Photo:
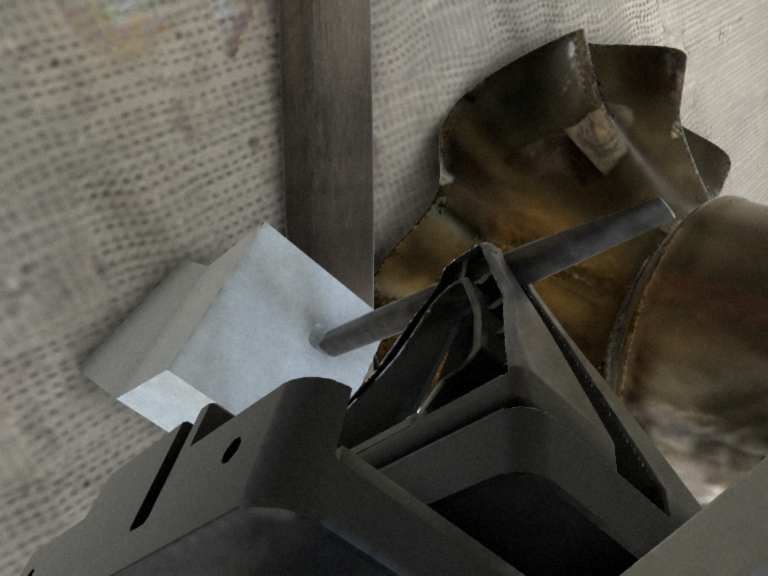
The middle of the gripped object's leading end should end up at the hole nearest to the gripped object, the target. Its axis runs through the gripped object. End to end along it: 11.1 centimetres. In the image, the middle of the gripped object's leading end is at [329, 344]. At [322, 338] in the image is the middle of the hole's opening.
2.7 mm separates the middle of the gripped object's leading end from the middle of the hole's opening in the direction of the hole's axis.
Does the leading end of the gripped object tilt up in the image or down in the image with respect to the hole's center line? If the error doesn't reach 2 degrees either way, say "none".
none
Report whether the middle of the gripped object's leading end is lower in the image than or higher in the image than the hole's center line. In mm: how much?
Lower, 2.6 mm
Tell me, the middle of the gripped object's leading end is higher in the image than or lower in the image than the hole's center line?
Lower
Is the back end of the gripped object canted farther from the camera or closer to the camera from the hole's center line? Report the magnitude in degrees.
0 degrees
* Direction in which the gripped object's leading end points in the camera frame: [-0.60, 0.28, 0.75]
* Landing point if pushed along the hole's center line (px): [324, 346]
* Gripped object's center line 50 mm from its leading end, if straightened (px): [436, 298]
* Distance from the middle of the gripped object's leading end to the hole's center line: 2.6 mm
